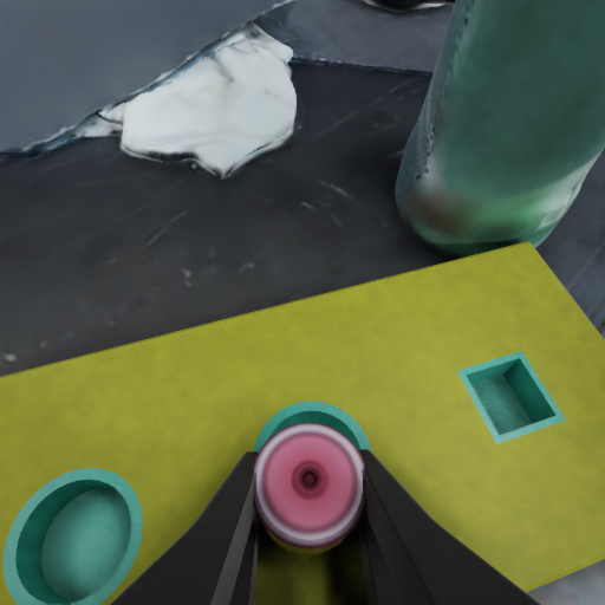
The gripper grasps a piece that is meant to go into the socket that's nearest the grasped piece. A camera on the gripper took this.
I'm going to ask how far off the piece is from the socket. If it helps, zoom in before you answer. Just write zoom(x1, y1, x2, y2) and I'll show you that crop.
zoom(160, 285, 480, 605)
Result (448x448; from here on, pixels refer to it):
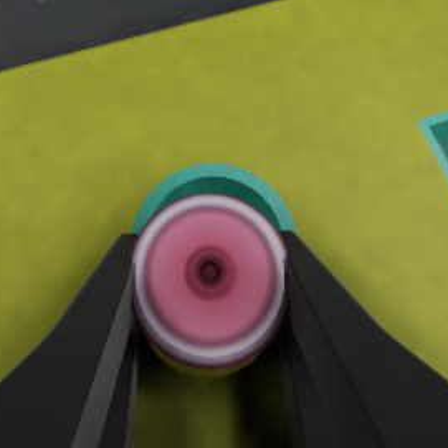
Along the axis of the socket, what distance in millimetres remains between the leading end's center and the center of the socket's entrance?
Can't tell exactly from nearly end-on: about 0 to 9 mm. A look from the side would help.
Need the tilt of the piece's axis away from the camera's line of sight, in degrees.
9.3°
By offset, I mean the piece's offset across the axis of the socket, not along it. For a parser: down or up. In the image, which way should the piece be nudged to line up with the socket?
up
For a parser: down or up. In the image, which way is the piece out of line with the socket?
down
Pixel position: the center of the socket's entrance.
[214, 244]
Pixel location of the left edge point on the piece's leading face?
[136, 295]
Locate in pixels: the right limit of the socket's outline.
[284, 244]
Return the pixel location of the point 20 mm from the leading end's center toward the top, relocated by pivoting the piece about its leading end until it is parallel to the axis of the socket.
[212, 275]
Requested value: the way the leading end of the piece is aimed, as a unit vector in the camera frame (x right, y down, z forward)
[-0.01, 0.55, 0.84]
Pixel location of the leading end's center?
[207, 295]
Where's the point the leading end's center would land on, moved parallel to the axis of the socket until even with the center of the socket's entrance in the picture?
[207, 297]
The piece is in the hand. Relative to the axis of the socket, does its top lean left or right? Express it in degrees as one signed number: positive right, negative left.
-0.8
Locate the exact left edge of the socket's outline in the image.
[144, 244]
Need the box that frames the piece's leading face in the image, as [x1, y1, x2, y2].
[136, 223, 278, 377]
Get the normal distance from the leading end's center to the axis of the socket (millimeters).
9.4 mm
